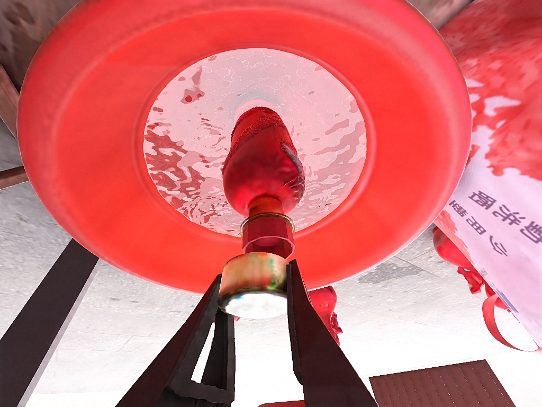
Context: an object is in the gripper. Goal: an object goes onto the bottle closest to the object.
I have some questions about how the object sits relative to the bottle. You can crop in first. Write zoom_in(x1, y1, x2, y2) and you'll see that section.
zoom_in(180, 200, 320, 340)
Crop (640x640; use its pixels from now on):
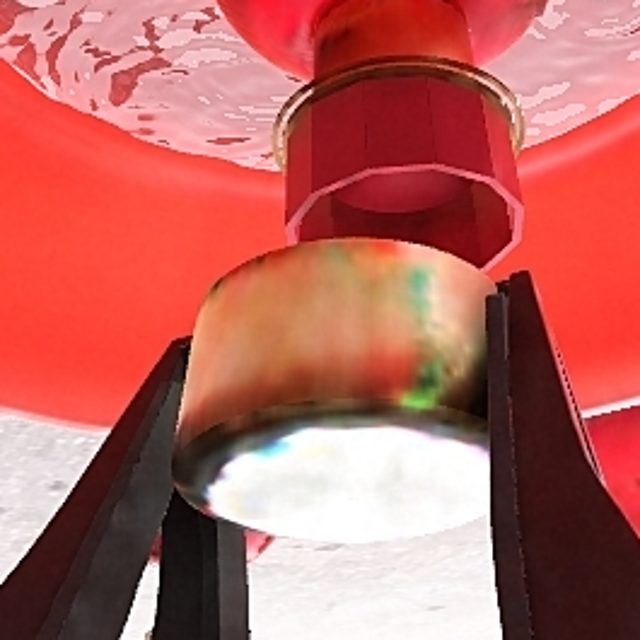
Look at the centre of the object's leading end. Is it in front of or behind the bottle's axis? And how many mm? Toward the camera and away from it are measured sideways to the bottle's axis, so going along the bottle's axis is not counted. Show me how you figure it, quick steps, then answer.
Leading end at (354, 323), bottle at (405, 234)
Gap along the axis ≈ 18.5 mm
Pushed straight on, it lands at (350, 215)
Its miss has a component of 23.2 px toward the viewer
Scale that way ≈ 3.28 px/mm
Offset = 23.2 / 3.28 = 7.1 mm
Final answer: 7.1 mm in front
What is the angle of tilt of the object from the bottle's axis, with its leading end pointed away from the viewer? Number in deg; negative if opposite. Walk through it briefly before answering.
Leading end at (354, 323)
20 mm back along its center line: (354, 463)
If it were straight, that would be at (358, 465)
The difference has a component of 2.7 px toward the viewer
At about 2.7 px/mm, that's 2.7 / 2.7 = 1.0 mm
Its back end leans asin(1.0 / 20) = 3° that way, so its leading end points away from the viewer
Final answer: 3
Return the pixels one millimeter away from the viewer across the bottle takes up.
3.2
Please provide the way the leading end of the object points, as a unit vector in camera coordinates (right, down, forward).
[-0.05, -0.68, 0.73]
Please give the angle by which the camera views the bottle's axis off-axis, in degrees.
59
